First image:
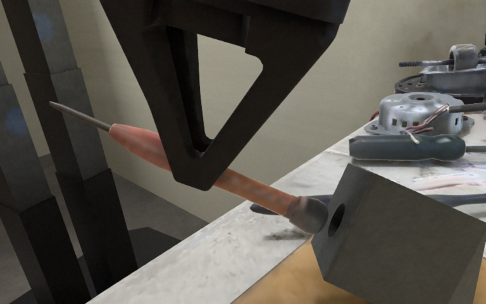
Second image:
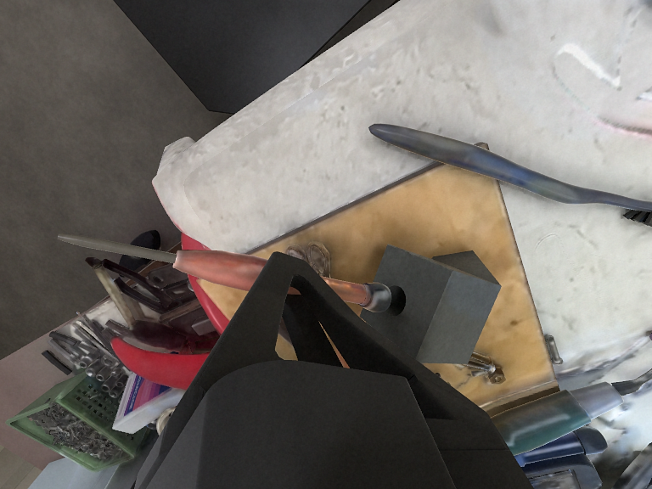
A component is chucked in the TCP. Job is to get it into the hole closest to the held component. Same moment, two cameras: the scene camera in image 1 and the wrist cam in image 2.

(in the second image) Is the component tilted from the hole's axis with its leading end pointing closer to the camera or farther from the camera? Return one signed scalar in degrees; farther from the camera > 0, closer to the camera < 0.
-1
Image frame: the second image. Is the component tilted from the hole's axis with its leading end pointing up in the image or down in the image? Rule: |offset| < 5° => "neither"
neither
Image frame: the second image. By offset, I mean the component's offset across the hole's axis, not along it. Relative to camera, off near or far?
Far
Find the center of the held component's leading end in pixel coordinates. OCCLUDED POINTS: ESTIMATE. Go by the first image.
[324, 221]
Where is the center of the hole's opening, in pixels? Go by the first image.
[336, 220]
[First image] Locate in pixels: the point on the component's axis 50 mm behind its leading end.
[206, 170]
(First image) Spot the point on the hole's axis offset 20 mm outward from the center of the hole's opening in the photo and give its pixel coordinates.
[289, 199]
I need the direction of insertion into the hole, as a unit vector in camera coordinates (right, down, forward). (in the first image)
[0.91, 0.41, -0.05]
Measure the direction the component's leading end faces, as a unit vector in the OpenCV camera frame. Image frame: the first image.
[0.92, 0.39, -0.05]
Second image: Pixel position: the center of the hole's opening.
[393, 300]
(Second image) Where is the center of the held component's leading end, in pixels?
[384, 298]
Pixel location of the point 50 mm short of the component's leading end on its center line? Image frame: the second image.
[292, 281]
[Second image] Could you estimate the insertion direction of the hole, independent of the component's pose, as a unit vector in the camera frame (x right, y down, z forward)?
[0.81, 0.24, 0.54]
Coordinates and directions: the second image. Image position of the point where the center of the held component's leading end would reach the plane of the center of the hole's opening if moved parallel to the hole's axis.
[390, 299]
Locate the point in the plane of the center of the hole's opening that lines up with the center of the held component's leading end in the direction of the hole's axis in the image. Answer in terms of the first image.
[333, 226]
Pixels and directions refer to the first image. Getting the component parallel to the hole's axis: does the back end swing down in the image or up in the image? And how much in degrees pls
up, 1°
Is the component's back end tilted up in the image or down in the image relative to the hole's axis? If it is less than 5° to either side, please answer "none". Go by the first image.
none
